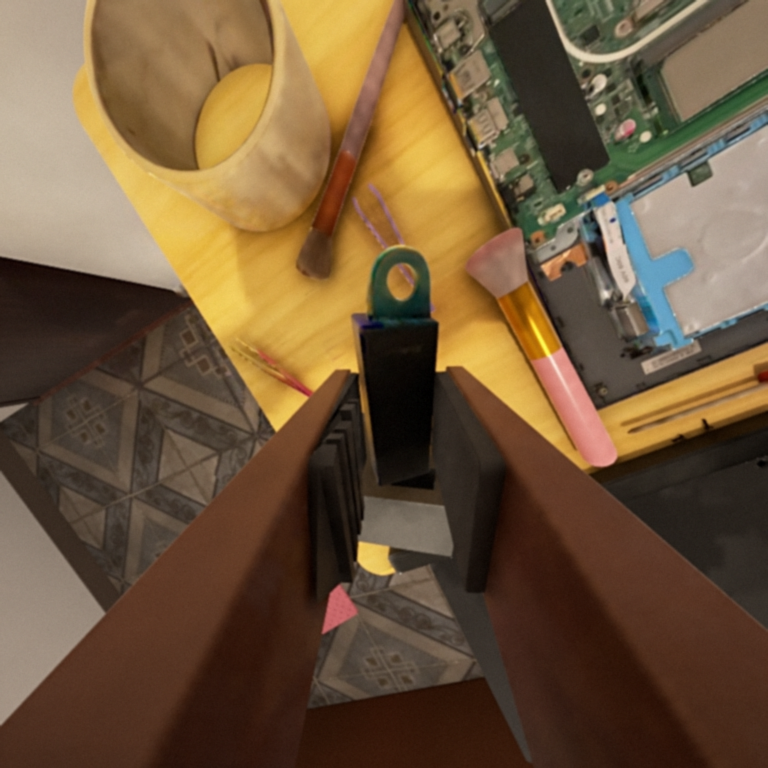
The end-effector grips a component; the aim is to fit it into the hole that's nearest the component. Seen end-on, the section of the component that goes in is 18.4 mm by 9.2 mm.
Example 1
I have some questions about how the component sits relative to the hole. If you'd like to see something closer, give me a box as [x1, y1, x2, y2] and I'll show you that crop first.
[220, 260, 580, 620]
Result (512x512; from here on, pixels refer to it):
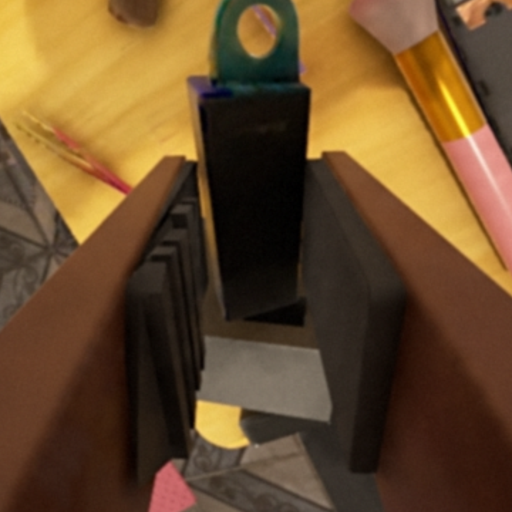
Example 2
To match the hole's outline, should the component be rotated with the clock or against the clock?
with
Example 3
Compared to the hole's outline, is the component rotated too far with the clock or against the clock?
against
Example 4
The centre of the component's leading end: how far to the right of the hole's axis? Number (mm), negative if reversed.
-4
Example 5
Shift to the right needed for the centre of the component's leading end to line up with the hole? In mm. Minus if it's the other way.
4
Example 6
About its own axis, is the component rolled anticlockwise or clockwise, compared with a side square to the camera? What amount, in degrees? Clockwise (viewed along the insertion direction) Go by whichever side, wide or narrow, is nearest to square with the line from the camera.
Anticlockwise, 19 degrees
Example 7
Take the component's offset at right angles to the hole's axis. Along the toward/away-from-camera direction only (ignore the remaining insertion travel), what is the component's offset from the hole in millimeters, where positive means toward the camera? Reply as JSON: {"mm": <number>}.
{"mm": 6}
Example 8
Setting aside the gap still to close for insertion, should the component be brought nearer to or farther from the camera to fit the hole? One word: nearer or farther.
farther
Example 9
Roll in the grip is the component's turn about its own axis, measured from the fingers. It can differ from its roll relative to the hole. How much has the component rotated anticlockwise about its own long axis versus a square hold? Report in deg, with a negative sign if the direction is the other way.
18
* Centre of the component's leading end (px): (256,298)
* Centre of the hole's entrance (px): (271,307)
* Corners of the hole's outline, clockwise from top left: (240,290), (306,296), (307,328), (235,319)
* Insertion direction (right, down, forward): [0.06, 0.84, 0.55]
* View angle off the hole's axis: 36 degrees
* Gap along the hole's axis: 12 mm
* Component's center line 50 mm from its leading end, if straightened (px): (250,103)
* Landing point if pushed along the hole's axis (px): (257,328)
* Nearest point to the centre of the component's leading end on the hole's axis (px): (272,278)
